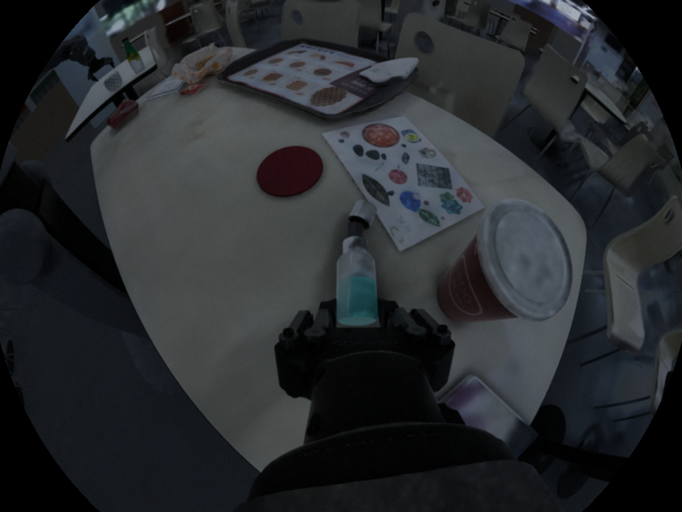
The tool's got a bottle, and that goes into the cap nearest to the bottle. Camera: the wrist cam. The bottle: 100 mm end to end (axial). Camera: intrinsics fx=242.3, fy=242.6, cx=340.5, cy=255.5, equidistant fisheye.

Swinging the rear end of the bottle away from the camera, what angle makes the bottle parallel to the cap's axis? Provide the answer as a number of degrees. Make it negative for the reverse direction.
13
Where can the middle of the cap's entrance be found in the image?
(358, 222)
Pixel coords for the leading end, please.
(354, 227)
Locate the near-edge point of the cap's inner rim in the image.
(361, 218)
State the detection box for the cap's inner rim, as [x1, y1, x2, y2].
[349, 216, 368, 228]
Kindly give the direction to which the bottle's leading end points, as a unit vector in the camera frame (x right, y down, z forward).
[0.00, -0.87, 0.49]
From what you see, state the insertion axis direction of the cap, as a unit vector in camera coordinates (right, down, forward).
[0.41, -0.85, 0.33]
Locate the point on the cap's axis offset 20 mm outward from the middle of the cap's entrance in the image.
(351, 238)
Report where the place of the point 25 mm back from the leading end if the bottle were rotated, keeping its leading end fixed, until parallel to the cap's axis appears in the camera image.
(345, 247)
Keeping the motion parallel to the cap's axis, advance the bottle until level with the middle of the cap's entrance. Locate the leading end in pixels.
(357, 222)
